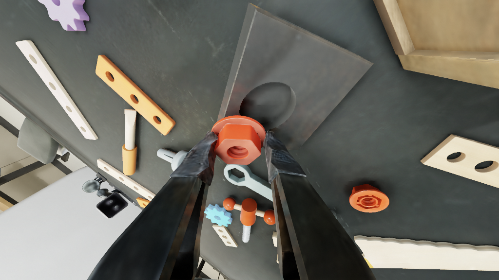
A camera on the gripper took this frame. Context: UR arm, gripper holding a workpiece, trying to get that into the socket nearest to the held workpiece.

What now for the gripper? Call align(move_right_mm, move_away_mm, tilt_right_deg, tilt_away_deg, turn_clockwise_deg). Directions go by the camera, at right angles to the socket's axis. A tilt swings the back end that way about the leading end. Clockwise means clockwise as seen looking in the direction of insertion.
align(23.2, -4.1, 12, 3, 0)

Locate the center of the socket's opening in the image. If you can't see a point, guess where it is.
(268, 109)

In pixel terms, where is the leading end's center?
(238, 136)

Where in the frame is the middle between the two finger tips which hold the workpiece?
(241, 134)

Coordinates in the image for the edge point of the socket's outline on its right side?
(296, 99)

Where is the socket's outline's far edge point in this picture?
(272, 128)

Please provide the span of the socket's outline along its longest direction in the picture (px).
60 px

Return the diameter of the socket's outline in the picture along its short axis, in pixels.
45 px

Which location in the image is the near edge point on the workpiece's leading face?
(229, 115)

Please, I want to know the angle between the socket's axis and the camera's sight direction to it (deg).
42°

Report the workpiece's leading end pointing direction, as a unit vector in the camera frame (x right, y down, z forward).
[0.00, -0.75, 0.66]

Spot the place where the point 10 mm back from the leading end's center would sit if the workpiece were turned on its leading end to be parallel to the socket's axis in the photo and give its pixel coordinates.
(241, 148)

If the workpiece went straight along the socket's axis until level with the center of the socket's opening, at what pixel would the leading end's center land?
(236, 125)
